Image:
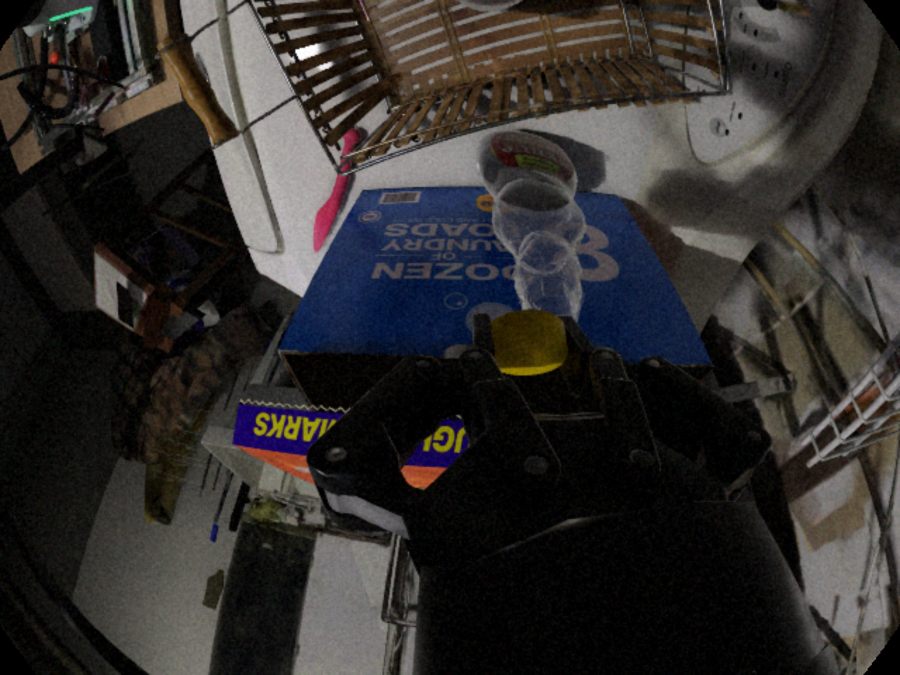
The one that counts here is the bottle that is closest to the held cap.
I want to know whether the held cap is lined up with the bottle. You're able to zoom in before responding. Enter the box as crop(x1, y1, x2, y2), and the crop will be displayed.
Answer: crop(420, 150, 640, 370)
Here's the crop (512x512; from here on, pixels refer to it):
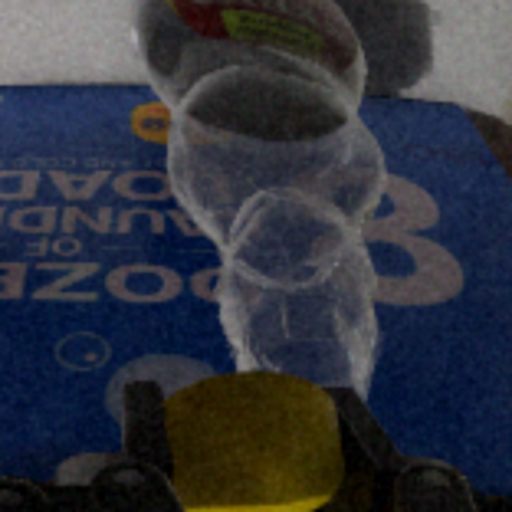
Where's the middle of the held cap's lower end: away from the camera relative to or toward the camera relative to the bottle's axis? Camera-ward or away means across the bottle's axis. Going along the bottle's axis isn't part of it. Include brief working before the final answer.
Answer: Leading end at (245, 418), bottle at (307, 386)
Gap along the axis ≈ 19.3 mm
Pushed straight on, it lands at (239, 351)
Its miss has a component of 43.0 px toward the camera
Scale that way ≈ 3.43 px/mm
Offset = 43.0 / 3.43 = 12.5 mm
Answer: Toward
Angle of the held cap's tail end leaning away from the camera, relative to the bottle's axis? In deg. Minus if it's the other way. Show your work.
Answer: Leading end at (245, 418)
10 mm back along its center line: (250, 465)
If it were straight, that would be at (248, 457)
The difference has a component of 8.5 px away from the camera
At about 3.53 px/mm, that's 8.5 / 3.53 = 2.4 mm
Its tail end leans asin(2.4 / 10) = 14° that way, so its leading end points toward the camera
Answer: +14
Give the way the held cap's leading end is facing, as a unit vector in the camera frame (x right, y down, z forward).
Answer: [0.01, -0.87, 0.49]
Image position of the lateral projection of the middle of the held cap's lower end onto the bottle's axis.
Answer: (317, 453)
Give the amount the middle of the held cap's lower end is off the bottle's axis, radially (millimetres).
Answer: 18.3 mm
